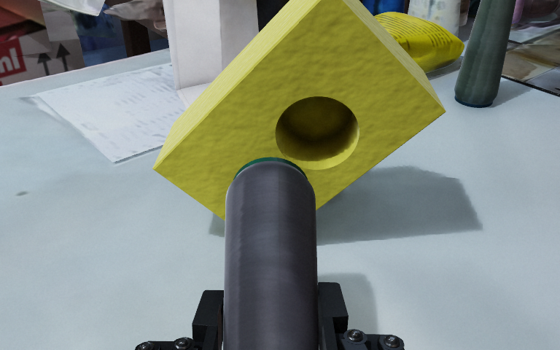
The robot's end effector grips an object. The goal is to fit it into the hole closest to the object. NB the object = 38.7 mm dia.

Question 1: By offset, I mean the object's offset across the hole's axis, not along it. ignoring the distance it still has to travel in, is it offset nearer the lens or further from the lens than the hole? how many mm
further from the lens, 7.8 mm
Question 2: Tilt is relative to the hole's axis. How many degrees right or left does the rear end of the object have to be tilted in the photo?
3° left.
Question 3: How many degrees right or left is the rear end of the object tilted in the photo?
3° right.
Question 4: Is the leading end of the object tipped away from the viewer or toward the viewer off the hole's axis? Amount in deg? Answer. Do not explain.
toward, 1°
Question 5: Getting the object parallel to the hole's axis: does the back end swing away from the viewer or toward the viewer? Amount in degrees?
toward, 1°
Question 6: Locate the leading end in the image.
[270, 189]
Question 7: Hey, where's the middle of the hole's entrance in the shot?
[317, 134]
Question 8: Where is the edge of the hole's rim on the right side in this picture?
[359, 135]
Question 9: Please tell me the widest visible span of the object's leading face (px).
77 px
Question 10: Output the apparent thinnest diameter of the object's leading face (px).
61 px
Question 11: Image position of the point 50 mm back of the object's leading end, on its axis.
[270, 273]
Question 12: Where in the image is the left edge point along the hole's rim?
[275, 134]
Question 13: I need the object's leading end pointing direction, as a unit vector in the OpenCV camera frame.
[-0.02, -0.58, 0.81]
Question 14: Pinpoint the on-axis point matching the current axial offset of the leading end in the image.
[319, 175]
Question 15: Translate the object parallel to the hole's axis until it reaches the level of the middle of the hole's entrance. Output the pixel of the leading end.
[274, 147]
